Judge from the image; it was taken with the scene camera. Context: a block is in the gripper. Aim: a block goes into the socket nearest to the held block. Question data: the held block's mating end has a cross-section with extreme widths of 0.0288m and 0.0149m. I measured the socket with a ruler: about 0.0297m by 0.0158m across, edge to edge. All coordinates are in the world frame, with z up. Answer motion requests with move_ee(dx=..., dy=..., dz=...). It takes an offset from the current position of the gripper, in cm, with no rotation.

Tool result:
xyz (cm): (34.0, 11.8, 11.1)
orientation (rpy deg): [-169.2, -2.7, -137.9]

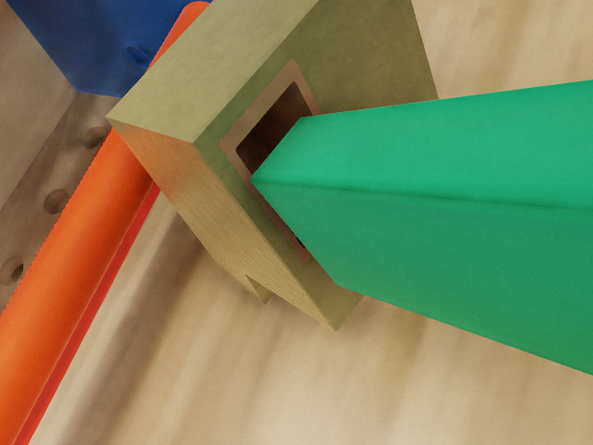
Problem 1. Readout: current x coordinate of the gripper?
34.0
